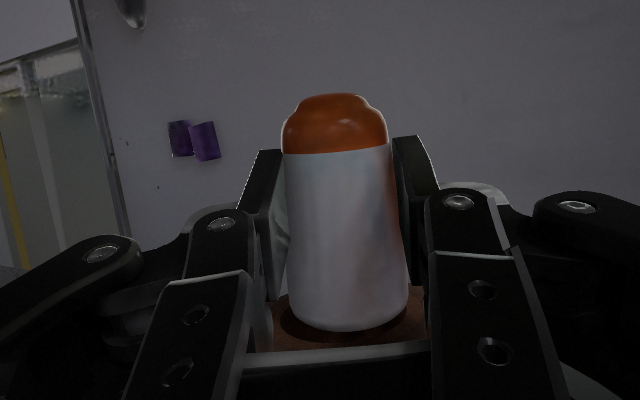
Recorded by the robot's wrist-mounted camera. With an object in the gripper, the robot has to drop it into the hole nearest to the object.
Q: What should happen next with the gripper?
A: Swing the object's tail end 3° away from the viewer, pivoting on its bottom. Shift the object 2.2 mm to the left and 4.6 mm away from the viewer. Then slide it straight in.
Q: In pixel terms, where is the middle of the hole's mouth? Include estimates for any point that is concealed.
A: (342, 312)
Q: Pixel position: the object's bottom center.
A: (349, 307)
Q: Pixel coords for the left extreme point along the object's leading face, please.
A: (294, 312)
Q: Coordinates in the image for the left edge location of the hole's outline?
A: (279, 318)
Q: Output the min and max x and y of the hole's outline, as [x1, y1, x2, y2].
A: [280, 288, 406, 343]
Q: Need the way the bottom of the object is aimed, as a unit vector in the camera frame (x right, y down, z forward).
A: [0.10, 0.97, 0.21]
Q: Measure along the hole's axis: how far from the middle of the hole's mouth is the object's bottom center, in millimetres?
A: 3.3 mm
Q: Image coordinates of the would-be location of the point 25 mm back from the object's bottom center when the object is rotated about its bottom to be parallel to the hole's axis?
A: (340, 223)
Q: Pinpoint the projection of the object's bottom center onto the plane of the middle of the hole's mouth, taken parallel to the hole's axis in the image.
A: (350, 317)
